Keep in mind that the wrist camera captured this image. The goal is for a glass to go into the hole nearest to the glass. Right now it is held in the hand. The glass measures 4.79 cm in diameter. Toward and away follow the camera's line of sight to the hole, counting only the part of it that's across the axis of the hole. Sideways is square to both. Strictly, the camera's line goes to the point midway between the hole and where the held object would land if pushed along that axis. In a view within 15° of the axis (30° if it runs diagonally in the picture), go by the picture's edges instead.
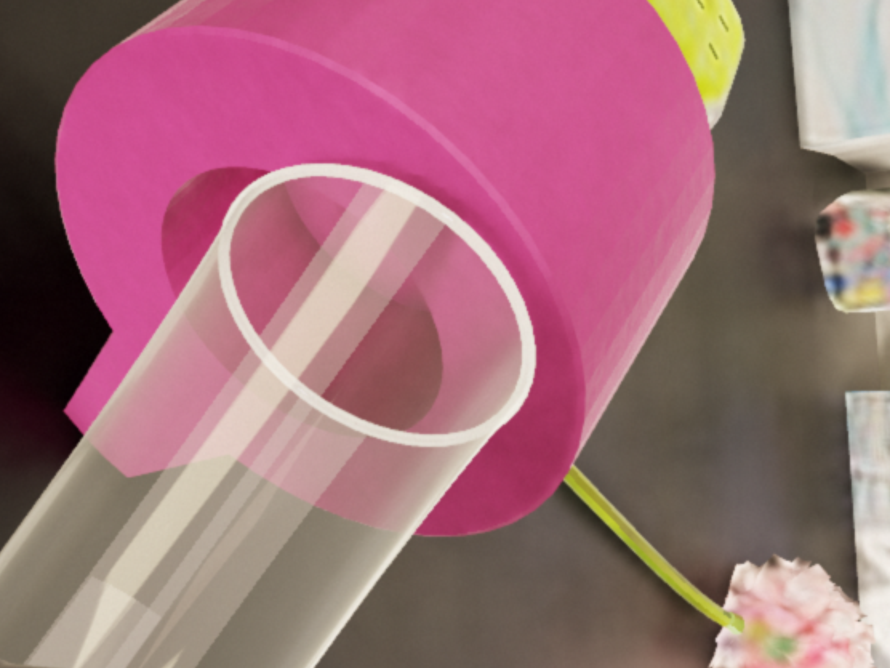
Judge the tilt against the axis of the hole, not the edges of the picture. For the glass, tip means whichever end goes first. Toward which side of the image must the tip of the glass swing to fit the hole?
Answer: Right
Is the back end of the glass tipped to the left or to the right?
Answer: right
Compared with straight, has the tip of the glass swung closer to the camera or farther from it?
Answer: farther
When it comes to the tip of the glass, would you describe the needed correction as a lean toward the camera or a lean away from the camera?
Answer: Toward
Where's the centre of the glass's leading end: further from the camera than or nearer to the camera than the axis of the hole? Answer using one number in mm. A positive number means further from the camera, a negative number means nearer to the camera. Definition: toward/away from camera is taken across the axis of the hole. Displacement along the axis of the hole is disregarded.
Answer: -22.1
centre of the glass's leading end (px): x=372, y=310
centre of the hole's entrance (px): x=295, y=309
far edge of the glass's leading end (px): x=299, y=388
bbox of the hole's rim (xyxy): [161, 166, 441, 437]
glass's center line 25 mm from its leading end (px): x=282, y=434
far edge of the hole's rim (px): x=237, y=379
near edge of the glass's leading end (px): x=460, y=214
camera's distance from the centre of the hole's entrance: 19.4 cm
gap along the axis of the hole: 7.6 mm
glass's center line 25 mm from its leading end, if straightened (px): x=269, y=431
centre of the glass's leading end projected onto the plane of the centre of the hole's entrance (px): x=399, y=277
